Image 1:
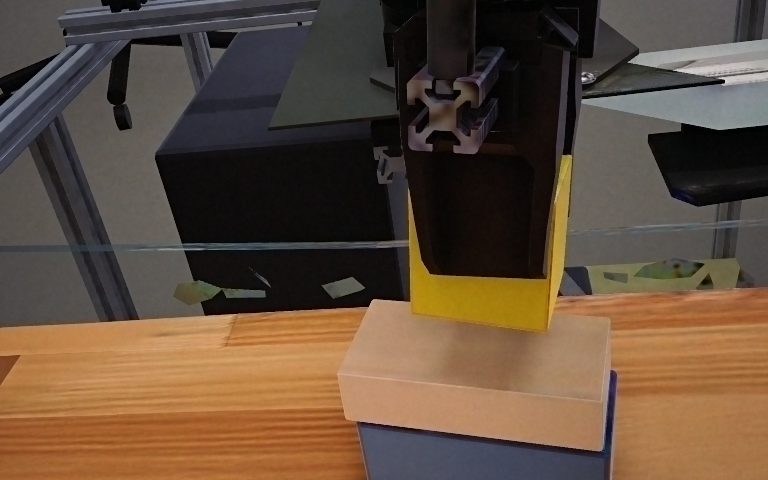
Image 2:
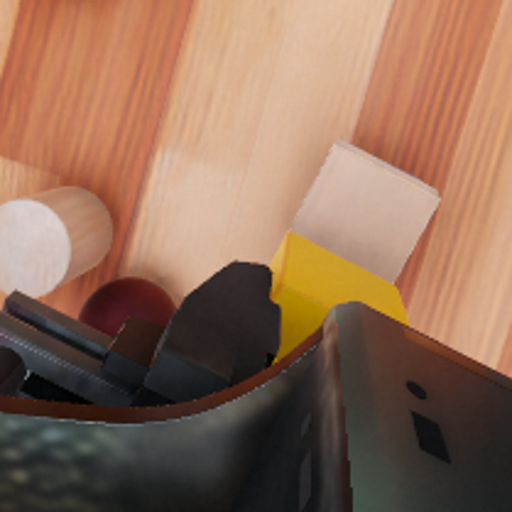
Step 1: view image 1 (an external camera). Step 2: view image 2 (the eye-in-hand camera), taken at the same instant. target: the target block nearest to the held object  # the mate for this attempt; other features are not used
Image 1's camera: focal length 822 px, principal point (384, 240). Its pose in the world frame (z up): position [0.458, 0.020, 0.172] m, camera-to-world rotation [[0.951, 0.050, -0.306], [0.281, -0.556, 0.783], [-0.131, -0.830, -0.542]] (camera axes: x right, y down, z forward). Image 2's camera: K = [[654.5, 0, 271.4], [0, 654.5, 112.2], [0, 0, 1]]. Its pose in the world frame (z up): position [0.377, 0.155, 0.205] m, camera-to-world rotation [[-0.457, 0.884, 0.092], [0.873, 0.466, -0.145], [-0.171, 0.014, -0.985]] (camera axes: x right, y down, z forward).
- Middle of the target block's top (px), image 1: (474, 344)
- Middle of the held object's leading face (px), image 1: (489, 294)
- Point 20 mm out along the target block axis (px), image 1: (468, 275)
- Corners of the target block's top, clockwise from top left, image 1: (371, 297), (611, 315), (603, 402), (334, 373)
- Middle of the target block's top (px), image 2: (329, 277)
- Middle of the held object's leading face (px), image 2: (312, 312)
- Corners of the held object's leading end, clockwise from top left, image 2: (288, 228), (398, 286), (336, 393), (228, 337)
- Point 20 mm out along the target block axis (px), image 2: (321, 301)
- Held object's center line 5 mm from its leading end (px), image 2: (312, 322)
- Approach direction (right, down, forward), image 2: [0.17, -0.01, 0.99]
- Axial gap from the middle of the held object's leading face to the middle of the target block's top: 15.4 mm
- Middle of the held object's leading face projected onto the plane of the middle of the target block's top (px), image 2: (319, 292)
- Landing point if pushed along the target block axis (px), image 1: (493, 346)
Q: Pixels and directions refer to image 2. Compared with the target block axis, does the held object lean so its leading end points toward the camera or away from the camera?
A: Toward
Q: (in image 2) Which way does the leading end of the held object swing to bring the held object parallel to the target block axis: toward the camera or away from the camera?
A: Away
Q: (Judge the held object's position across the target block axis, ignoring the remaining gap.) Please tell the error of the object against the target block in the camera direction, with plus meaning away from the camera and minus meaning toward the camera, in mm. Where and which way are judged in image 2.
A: +4.4 mm
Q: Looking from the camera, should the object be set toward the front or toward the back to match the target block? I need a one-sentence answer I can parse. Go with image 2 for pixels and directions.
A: It should be set toward the front.
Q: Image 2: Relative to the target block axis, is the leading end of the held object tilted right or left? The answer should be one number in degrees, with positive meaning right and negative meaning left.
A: -8
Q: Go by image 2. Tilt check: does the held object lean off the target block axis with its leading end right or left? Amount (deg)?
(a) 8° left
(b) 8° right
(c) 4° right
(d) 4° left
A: a
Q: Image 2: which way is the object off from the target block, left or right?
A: left
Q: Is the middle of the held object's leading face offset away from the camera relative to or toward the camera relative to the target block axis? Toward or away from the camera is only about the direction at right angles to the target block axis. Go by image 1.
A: Toward
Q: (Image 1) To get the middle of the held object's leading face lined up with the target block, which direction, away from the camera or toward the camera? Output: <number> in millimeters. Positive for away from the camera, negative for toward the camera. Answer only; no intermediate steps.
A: 1.4
